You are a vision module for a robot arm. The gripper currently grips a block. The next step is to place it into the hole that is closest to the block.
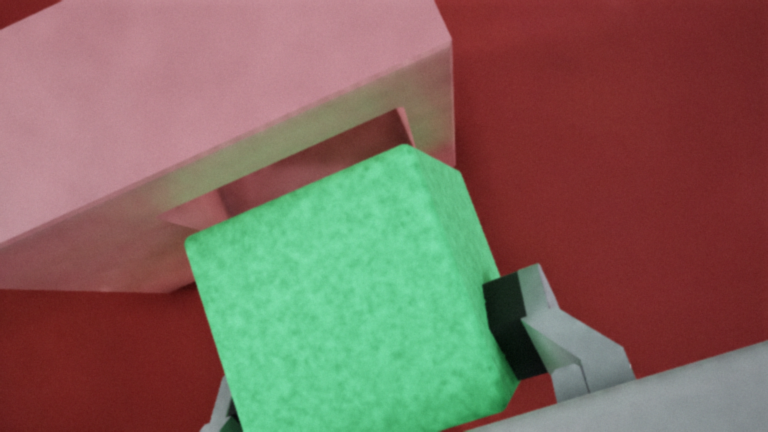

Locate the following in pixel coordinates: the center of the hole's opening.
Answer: (306, 184)
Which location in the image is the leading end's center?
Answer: (335, 199)
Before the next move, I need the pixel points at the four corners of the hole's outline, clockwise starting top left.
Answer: (152, 217), (403, 105), (419, 160), (238, 240)
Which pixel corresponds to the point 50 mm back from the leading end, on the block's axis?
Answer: (402, 390)
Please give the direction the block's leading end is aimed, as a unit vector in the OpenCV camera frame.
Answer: [-0.34, -0.93, 0.14]
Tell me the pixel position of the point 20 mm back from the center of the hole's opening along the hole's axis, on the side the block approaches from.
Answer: (337, 258)
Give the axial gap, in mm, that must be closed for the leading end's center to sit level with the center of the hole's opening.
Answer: 5.7 mm
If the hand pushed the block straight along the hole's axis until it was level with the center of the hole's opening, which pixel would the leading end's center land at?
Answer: (326, 179)
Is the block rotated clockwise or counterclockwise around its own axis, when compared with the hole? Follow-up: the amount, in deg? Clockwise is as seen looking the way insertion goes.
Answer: counterclockwise, 12°
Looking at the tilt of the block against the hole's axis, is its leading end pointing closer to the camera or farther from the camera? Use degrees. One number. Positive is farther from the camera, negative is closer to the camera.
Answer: -1
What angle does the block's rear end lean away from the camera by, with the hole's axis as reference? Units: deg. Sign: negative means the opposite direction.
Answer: 1
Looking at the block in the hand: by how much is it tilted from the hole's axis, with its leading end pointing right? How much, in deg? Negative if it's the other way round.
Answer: 3
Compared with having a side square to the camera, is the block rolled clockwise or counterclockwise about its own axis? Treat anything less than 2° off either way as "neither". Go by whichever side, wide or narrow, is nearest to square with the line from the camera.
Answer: counterclockwise
